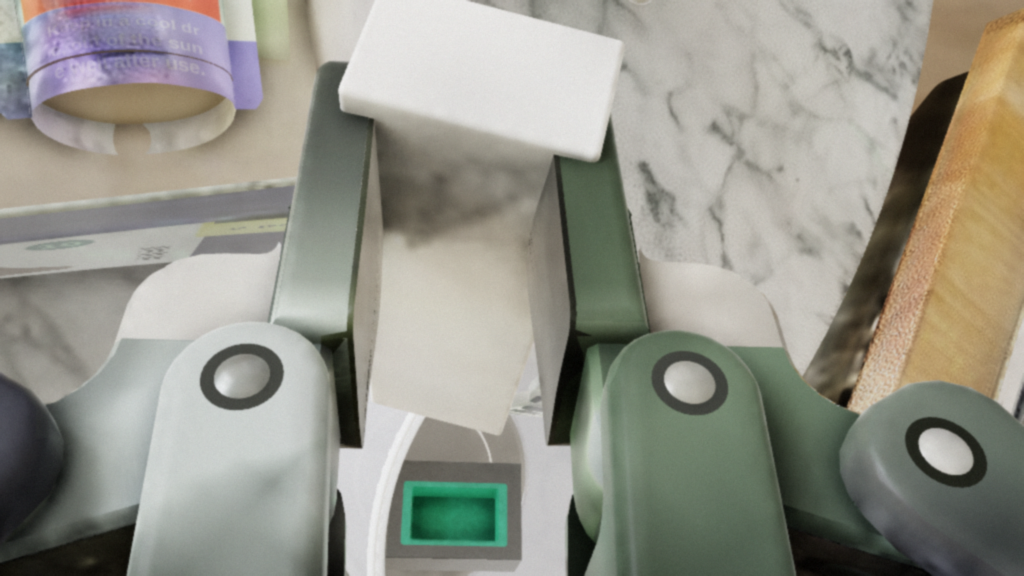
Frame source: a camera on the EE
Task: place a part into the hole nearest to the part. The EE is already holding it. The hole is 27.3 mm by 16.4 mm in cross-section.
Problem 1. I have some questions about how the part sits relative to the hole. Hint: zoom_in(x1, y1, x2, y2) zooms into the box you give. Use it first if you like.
zoom_in(150, 36, 690, 576)
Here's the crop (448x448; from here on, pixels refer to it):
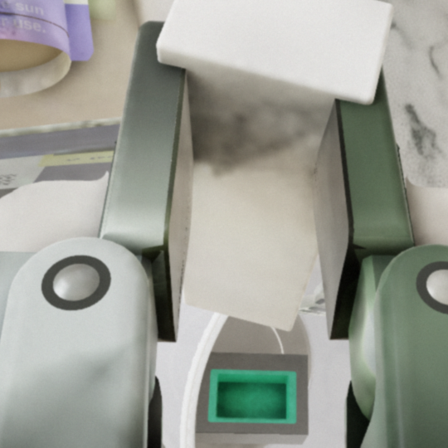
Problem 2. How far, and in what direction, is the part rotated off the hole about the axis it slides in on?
13 degrees clockwise
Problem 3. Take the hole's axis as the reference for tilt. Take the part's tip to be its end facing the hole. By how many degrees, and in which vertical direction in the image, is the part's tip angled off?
2° up
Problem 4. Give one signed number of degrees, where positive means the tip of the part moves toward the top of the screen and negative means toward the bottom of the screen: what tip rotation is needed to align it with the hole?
-2
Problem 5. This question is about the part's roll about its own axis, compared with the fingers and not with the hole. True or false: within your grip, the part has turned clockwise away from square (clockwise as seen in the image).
True
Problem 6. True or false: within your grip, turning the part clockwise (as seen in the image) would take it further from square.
True
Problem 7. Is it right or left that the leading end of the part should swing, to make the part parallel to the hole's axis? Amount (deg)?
0°
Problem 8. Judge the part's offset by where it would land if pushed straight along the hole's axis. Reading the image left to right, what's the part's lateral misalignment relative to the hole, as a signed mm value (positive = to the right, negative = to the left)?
-7.4 mm
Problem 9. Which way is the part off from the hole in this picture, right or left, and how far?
Left, 7.4 mm
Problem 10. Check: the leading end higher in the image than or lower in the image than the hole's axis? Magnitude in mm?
Lower, 0.3 mm
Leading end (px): (245, 288)
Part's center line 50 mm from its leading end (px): (256, 194)
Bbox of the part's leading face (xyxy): [182, 246, 305, 332]
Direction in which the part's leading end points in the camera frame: [-0.11, 0.44, 0.89]
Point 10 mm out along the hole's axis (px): (254, 389)
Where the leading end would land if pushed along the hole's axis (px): (233, 396)
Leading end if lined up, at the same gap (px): (275, 289)
